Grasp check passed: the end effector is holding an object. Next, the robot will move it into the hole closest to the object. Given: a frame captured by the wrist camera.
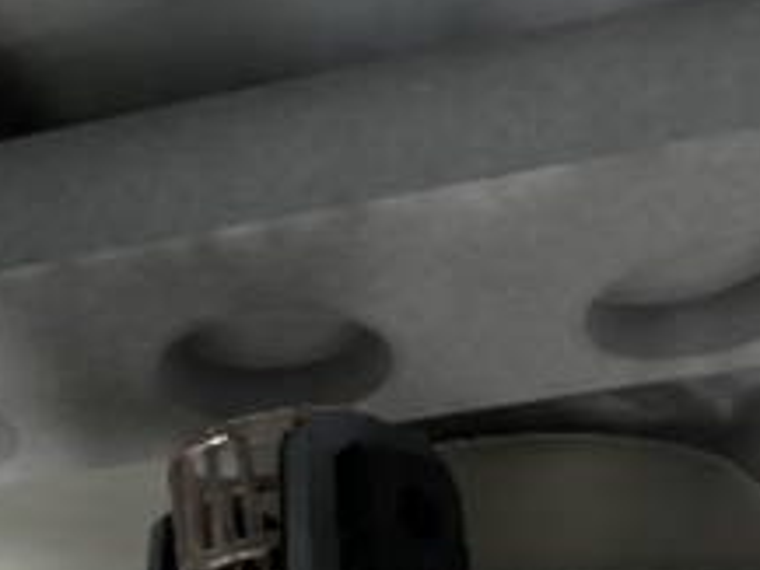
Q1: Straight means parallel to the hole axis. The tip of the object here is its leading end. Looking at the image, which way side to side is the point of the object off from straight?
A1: Left

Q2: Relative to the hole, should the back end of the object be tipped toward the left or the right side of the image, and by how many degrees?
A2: Toward the left side, 6 degrees

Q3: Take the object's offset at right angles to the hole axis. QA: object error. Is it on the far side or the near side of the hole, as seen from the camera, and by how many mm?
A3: Far side, 2.0 mm

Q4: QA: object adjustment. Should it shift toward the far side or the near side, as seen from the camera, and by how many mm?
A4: Near side, 2.0 mm

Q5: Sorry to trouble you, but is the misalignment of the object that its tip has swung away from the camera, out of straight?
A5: No

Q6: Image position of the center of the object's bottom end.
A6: (276, 446)

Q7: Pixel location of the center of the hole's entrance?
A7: (275, 372)

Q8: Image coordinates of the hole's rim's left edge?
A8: (154, 380)

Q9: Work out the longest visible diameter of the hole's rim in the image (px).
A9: 240 px

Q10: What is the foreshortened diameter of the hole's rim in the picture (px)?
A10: 111 px

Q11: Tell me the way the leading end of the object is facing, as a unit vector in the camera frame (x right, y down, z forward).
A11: [-0.18, -0.86, 0.48]

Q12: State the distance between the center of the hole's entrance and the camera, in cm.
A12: 14.0 cm

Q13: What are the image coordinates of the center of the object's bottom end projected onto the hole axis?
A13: (279, 441)

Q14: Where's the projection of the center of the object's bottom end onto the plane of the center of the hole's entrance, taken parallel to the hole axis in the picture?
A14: (272, 378)
